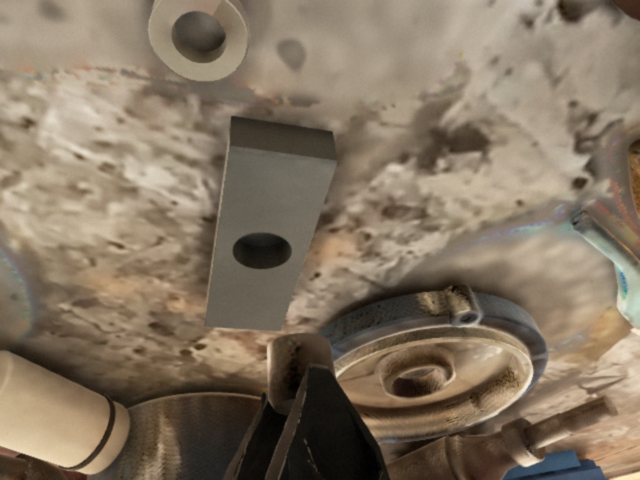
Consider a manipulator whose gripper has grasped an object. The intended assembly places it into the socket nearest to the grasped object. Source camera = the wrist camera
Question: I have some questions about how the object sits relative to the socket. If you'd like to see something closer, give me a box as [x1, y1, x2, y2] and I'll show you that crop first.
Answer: [190, 210, 400, 420]
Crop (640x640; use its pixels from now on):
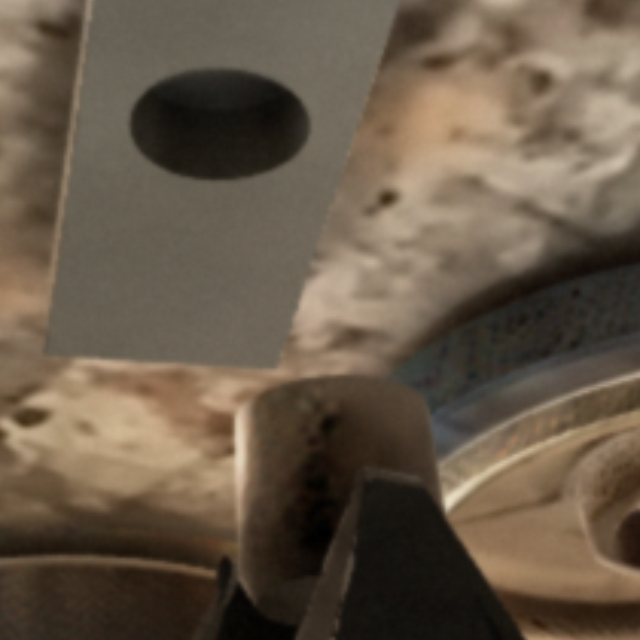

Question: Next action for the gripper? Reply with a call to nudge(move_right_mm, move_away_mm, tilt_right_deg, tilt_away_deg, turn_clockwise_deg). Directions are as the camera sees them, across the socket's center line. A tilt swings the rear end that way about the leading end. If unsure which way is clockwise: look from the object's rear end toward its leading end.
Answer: nudge(-9.5, 0.0, 0, -6, 0)

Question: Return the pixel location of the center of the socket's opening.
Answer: [220, 126]

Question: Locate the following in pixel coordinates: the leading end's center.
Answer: [332, 417]

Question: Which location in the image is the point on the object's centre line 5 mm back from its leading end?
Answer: [336, 471]

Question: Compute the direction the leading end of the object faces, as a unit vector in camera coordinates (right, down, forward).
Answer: [-0.09, -0.80, 0.60]

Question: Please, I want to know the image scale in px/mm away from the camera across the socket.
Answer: 6.5

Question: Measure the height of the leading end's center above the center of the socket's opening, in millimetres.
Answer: 35 mm

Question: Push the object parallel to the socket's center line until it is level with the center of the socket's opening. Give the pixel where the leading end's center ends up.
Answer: [312, 122]
